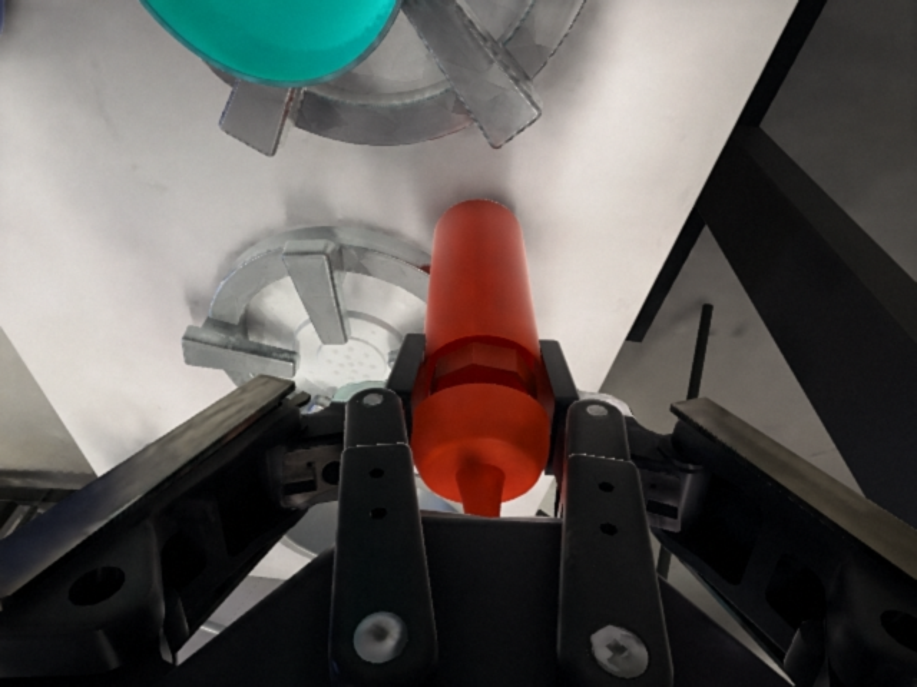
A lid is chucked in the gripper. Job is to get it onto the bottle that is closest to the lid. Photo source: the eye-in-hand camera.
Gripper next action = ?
It's lined up and straight, so guide it straight on.
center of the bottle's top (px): (481, 401)
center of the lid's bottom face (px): (479, 430)
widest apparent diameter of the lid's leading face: 142 px
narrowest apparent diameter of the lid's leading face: 88 px
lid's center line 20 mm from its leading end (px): (478, 503)
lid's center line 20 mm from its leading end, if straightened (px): (477, 504)
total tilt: 2°
